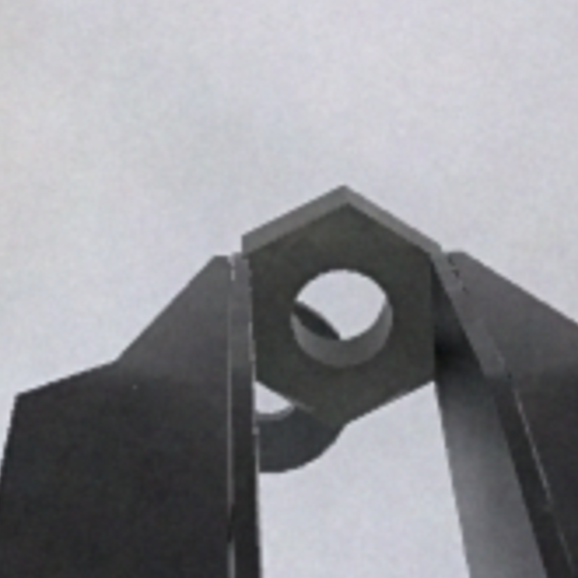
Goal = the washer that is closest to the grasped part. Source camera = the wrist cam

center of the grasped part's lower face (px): [336, 291]
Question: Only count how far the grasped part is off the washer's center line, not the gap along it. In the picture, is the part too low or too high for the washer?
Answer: It's too high in the picture.
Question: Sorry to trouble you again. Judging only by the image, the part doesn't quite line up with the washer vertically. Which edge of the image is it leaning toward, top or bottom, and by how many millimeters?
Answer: Top, 8 mm
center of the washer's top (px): [267, 387]
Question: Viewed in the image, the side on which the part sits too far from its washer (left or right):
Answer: Right
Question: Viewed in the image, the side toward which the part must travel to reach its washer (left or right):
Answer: Left
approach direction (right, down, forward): [0.02, 0.02, 1.00]
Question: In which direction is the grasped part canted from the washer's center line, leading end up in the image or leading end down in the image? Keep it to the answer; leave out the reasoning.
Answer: up
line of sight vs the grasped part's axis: 18 degrees
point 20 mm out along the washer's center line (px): [266, 449]
